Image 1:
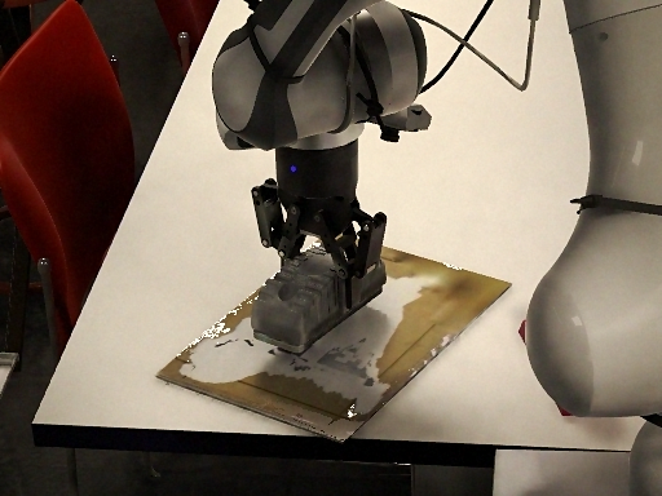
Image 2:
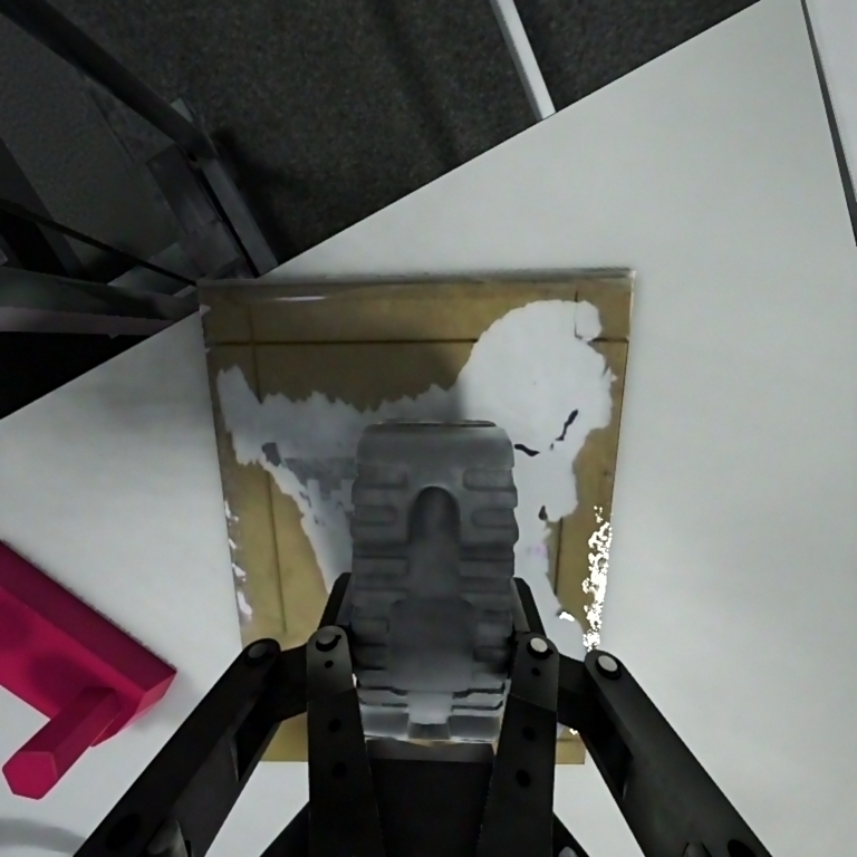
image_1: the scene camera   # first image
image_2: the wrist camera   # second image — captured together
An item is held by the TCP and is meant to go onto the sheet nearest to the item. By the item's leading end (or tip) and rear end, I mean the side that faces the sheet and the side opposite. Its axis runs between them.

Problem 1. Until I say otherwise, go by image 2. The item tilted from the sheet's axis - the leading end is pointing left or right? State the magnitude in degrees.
left, 1°
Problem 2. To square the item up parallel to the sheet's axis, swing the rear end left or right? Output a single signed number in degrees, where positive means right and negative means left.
-1
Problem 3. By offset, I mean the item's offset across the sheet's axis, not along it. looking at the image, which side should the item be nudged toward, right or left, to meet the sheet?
left
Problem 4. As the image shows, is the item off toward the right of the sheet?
Yes
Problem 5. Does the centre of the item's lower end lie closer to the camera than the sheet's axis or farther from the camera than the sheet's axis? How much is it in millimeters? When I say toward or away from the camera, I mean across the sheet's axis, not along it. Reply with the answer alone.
closer, 13 mm
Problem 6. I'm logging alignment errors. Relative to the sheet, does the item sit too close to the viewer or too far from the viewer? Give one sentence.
It sits too close to the viewer.
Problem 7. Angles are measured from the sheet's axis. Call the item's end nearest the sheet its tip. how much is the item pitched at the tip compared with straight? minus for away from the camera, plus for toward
+4°
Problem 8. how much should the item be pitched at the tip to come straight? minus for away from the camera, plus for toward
-4°
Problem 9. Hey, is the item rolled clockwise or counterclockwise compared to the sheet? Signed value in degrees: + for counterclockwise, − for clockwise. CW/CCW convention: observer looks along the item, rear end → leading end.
-1
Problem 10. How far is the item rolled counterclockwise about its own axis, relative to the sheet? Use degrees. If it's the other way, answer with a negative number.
-1
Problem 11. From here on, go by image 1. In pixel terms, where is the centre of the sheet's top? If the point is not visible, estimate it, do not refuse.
(337, 327)
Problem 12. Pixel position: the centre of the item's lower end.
(319, 313)
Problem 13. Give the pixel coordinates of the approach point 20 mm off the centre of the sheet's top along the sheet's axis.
(336, 310)
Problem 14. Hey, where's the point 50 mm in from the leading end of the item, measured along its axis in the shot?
(317, 267)
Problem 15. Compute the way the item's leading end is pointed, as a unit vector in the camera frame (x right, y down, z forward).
[0.02, 0.88, 0.48]
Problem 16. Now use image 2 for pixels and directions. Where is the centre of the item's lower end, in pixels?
(434, 556)
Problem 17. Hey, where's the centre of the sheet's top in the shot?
(415, 557)
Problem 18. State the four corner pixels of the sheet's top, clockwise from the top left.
(188, 274), (639, 268), (586, 769), (255, 762)
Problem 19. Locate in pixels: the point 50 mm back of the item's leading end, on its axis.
(434, 644)
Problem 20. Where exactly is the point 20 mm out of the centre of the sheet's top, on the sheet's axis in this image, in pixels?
(412, 579)
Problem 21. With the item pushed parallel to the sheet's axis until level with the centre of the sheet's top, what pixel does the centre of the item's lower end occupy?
(434, 536)
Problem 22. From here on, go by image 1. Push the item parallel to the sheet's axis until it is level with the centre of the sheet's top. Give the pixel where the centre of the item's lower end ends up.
(320, 331)
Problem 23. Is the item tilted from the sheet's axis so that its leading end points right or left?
left
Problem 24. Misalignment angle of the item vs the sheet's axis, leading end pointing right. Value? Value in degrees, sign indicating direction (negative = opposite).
-2
